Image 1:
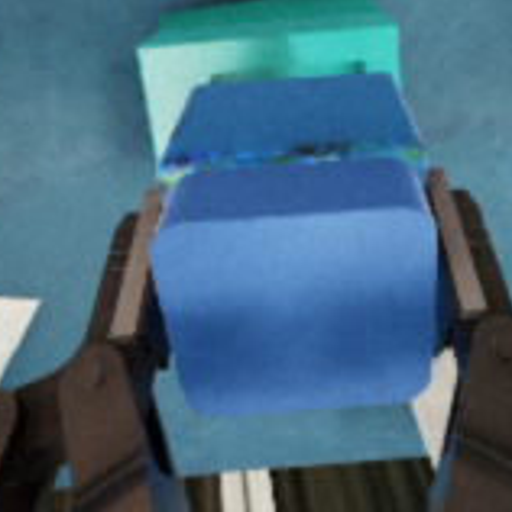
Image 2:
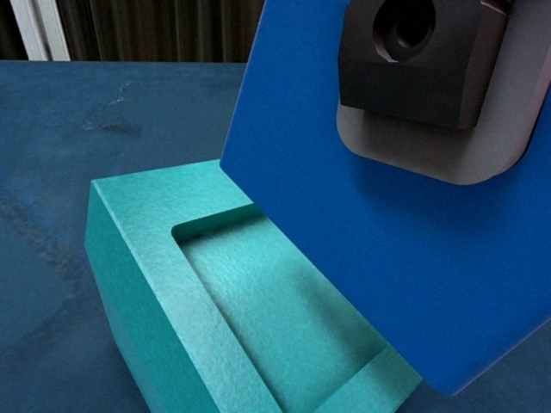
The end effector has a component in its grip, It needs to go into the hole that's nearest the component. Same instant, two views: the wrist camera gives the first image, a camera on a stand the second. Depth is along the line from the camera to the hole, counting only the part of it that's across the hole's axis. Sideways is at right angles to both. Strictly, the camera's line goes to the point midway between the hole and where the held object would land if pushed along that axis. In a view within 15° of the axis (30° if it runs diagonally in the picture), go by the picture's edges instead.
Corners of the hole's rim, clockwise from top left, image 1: (207, 74), (367, 59), (376, 201), (227, 216)
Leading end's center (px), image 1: (299, 163)
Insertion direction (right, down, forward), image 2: [-0.39, 0.66, 0.64]
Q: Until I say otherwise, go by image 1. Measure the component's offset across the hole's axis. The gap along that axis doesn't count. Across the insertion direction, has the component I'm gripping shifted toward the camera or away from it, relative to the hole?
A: It has shifted toward the camera.
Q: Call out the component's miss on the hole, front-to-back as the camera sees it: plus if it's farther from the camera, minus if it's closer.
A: -9 mm
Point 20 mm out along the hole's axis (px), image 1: (295, 161)
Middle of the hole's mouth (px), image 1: (295, 140)
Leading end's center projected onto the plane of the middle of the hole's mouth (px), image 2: (316, 300)
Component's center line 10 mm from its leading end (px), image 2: (412, 187)
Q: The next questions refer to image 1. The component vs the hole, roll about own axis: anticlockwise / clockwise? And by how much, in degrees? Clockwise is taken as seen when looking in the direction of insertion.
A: Clockwise, 1°
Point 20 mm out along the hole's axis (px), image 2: (332, 238)
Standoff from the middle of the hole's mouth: 40 mm
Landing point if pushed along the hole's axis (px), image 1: (297, 119)
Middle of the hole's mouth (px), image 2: (302, 275)
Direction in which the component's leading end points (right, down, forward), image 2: [-0.32, 0.76, 0.56]
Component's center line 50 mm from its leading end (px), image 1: (300, 283)
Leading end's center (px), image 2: (390, 219)
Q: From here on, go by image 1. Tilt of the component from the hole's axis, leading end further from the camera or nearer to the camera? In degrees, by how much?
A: Nearer, 8°
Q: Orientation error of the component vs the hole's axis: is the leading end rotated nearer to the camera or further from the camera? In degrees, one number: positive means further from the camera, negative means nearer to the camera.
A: -8
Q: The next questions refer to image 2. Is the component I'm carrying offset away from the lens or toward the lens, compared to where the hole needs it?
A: It's offset toward the lens.
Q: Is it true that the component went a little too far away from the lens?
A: No
